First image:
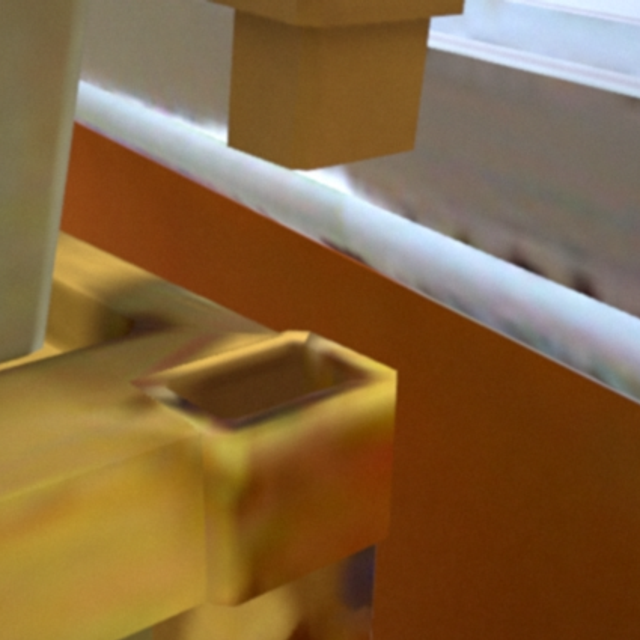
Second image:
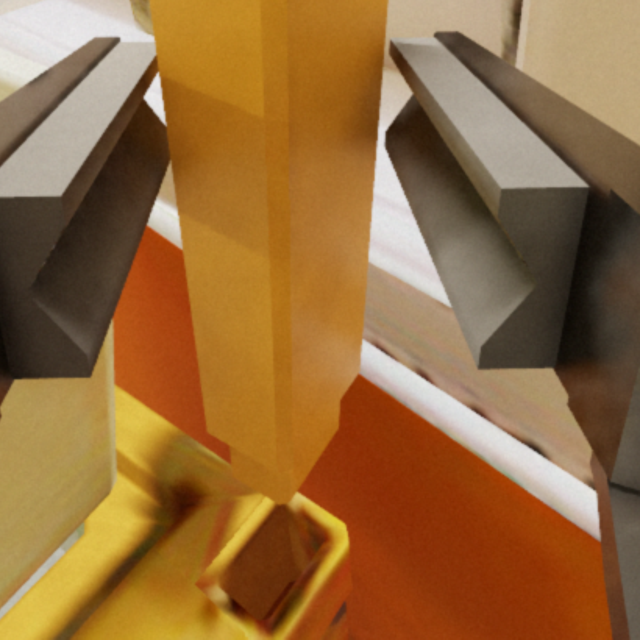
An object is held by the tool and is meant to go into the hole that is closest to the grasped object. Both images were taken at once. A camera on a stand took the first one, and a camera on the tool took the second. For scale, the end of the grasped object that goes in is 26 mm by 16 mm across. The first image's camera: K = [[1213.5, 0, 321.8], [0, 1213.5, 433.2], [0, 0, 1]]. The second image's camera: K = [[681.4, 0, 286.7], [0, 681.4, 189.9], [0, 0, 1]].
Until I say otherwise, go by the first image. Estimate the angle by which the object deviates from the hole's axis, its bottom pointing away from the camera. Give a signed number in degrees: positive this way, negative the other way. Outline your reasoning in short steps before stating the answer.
Bottom at (322, 146)
10 mm back along its center line: (329, 76)
If it were straight, that would be at (324, 75)
The difference has a component of 0.4 px nearer to the camera
At about 1.3 px/mm, that's 0.4 / 1.3 = 0.3 mm
Its upper end leans asin(0.3 / 10) = 2° that way, so its bottom points further from the camera
Answer: +2
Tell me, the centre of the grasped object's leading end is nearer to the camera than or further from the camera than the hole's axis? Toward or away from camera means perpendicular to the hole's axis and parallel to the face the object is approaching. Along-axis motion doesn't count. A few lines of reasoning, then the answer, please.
The first image: bottom at (322, 146), hole at (263, 379)
The second image: bottom at (286, 446), hole at (272, 557)
Let g be the gap along the axis, d the offset away from the first image's camera, and s the offset to the right in the first image
s ≈ 8.4 mm
In the first image it looks 33.8 mm out along the axis: 0.91 g + 0.41 d - 0.01 s = 33.8
In the second image it looks 21.9 mm out along the axis: 0.46 g + 0.89 d = 21.9
Solving: g = 34.1 mm, d = 7.0 mm
Answer: Further
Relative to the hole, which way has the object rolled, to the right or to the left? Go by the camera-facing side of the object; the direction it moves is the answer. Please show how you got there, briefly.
Across its bottom, its midline runs from (284, 132) to (363, 160)
Matched to the hole, that would run from (288, 132) to (359, 161)
So it's rolled about 6° to the right
Answer: Right
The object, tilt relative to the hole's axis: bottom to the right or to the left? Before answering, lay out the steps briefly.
Bottom at (322, 146)
10 mm back along its center line: (329, 76)
If it were straight, that would be at (324, 75)
The difference has a component of 5.1 px to the right
At about 7.07 px/mm, that's 5.1 / 7.07 = 0.7 mm
Its upper end leans asin(0.7 / 10) = 4° that way, so its bottom points to the left
Answer: Left
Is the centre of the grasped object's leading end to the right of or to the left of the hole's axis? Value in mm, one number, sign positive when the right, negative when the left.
+8.4
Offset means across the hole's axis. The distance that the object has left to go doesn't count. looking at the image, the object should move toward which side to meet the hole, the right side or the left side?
the left side
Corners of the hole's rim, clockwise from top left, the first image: (157, 383), (296, 341), (368, 375), (225, 423)
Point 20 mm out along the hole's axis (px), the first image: (263, 253)
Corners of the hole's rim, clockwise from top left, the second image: (279, 498), (330, 534), (264, 626), (212, 582)
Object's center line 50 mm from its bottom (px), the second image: (283, 295)
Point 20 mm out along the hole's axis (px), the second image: (264, 515)
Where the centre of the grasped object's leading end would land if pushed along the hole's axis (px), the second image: (298, 523)
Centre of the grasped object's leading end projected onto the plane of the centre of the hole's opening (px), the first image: (318, 361)
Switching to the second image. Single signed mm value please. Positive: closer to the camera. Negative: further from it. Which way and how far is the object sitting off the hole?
-7.4
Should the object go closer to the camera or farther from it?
Closer
